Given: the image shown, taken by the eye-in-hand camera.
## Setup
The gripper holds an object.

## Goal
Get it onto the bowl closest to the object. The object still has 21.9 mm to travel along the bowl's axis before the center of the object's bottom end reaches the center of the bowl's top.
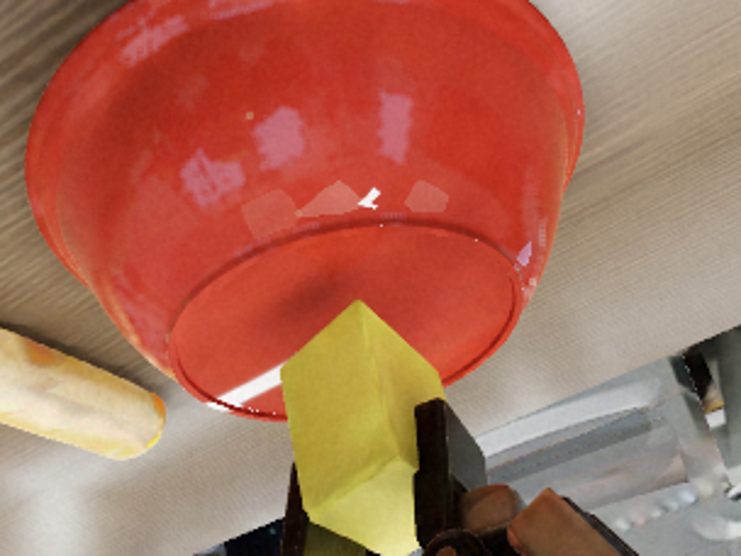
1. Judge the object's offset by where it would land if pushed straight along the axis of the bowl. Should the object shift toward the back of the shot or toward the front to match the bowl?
Toward the back

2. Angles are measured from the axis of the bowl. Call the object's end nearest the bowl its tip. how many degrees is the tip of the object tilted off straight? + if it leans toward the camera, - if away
-4°

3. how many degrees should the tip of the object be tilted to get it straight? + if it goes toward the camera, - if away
+4°

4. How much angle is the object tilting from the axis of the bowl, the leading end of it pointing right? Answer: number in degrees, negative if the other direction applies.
-1

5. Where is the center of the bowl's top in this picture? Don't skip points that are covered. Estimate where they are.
(350, 336)

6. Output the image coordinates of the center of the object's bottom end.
(361, 369)

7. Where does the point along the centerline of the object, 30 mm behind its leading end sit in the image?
(388, 485)

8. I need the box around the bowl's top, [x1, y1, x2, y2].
[178, 228, 513, 415]

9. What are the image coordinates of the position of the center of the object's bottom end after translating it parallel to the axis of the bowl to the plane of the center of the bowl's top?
(344, 293)
